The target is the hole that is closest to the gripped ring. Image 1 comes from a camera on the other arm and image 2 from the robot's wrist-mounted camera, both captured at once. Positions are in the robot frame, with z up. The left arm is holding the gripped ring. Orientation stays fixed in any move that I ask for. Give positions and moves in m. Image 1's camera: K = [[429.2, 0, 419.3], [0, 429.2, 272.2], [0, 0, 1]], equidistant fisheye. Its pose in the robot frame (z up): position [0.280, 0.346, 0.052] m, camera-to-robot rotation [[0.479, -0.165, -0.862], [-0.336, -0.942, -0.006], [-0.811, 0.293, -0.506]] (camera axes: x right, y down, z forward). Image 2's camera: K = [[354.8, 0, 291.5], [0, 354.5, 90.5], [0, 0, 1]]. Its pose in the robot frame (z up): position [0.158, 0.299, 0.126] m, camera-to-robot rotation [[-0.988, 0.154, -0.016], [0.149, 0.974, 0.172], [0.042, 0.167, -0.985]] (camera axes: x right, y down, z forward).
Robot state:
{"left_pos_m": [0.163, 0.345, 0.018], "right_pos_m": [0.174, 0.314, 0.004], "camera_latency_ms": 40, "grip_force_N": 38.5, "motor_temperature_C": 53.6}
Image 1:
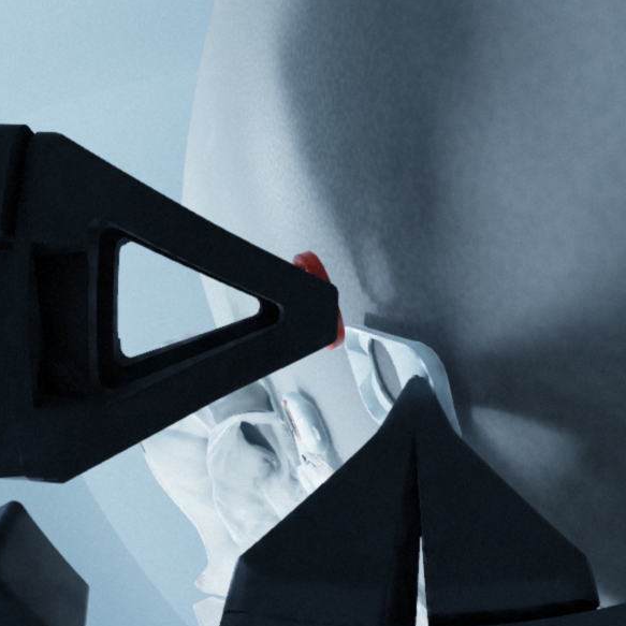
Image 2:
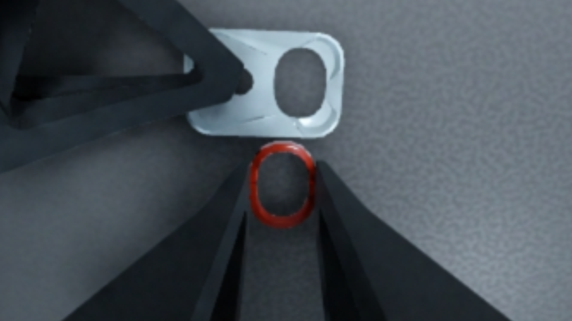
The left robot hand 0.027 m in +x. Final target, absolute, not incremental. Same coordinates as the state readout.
[0.190, 0.345, 0.018]
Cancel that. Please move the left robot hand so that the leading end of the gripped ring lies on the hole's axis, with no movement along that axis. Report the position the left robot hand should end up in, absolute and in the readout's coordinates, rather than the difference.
[0.164, 0.313, 0.018]
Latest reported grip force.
38.5 N
